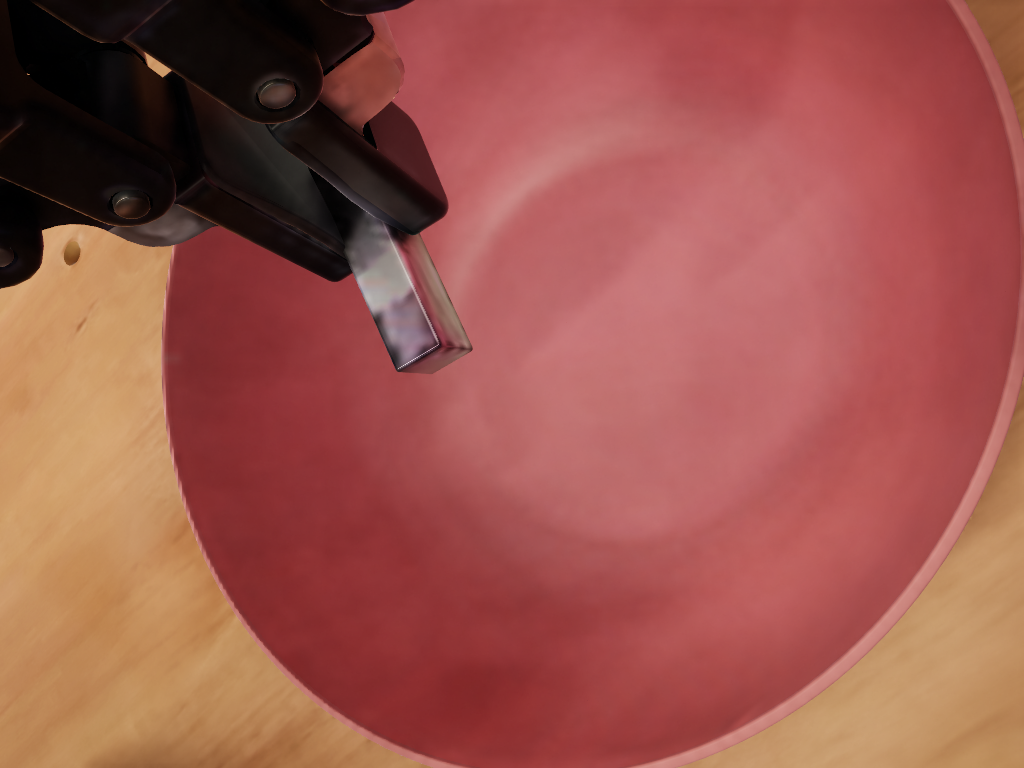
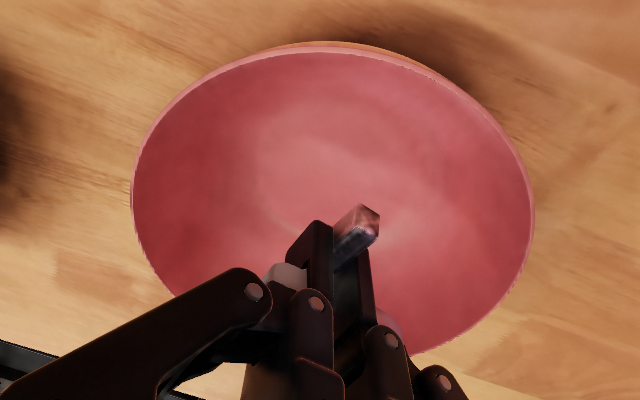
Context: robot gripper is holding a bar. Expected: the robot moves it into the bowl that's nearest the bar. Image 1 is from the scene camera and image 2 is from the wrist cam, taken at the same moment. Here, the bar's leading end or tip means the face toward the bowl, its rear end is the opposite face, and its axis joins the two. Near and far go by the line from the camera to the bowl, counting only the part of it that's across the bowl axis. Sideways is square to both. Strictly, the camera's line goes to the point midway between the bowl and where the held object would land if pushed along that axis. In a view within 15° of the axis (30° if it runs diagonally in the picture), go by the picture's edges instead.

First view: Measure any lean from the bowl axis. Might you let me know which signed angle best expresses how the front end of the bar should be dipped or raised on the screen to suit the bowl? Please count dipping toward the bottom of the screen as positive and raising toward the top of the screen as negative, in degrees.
+4°

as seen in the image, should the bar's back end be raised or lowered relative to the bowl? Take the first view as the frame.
it should be raised.

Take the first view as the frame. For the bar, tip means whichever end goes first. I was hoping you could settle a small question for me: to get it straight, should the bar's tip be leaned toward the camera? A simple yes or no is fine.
Yes

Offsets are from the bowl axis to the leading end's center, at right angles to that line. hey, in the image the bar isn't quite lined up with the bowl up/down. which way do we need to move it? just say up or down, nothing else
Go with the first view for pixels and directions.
down

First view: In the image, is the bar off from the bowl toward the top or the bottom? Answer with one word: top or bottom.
top

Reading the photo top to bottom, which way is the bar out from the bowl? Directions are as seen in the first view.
Toward the top

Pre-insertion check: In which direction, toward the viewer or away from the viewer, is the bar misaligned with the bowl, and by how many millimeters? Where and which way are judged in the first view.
Away from the viewer, 15.1 mm

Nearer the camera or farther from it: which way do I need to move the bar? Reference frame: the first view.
Nearer the camera.

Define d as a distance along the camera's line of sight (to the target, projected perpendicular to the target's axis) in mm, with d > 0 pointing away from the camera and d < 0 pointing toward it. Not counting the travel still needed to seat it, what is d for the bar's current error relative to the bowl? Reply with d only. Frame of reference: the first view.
15.1
